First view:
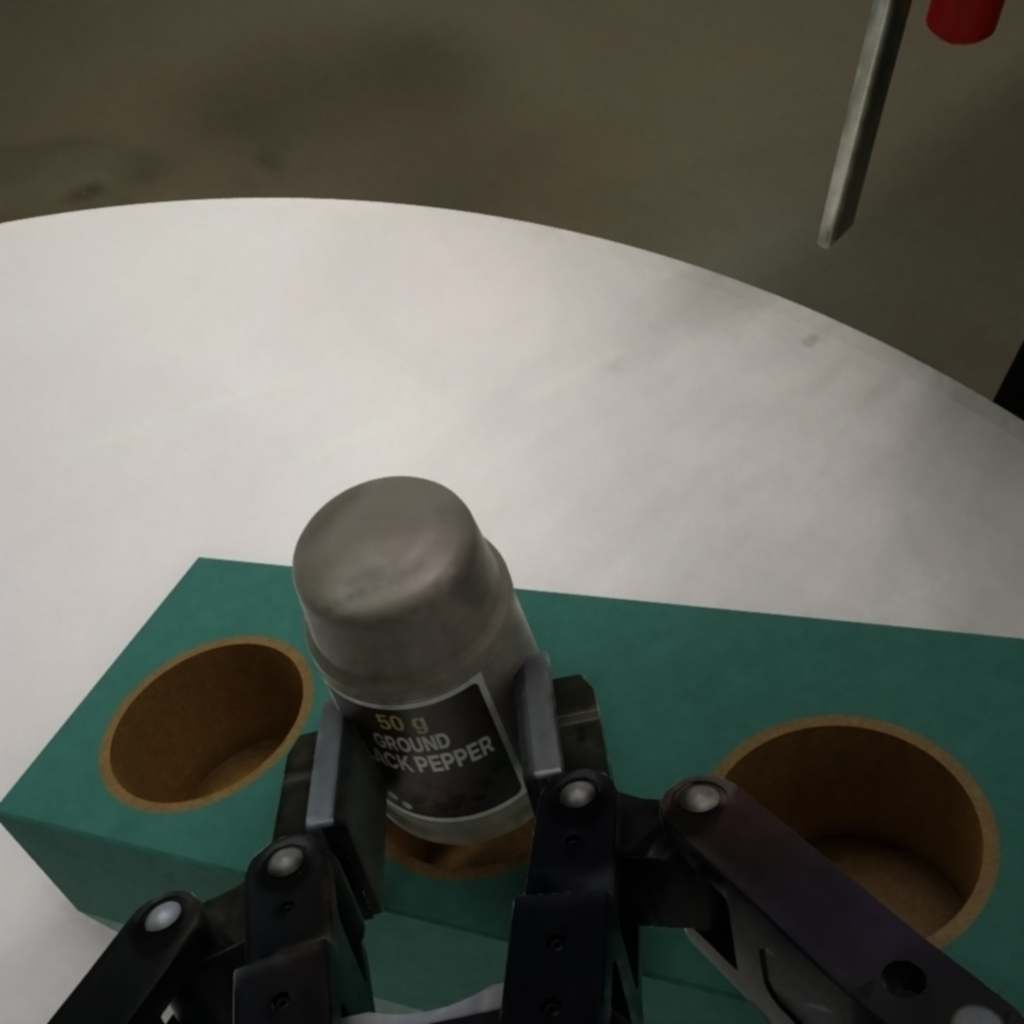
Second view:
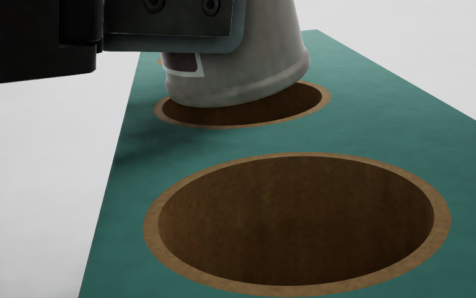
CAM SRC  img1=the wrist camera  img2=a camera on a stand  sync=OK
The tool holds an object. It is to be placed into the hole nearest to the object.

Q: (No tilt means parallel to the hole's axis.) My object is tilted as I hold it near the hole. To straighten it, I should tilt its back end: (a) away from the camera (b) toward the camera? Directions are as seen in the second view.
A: a
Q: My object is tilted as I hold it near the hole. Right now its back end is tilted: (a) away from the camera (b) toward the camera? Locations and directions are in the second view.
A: b
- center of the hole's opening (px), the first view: (480, 766)
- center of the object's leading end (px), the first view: (470, 746)
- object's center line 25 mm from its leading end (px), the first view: (442, 682)
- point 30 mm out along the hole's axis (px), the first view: (442, 673)
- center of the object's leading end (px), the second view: (238, 77)
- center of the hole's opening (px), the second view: (241, 99)
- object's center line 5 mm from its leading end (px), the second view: (235, 61)
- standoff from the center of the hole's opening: 6.9 mm
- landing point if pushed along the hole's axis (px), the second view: (240, 99)
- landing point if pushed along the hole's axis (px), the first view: (478, 767)
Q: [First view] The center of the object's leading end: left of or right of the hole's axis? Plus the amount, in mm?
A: 0.6 mm left
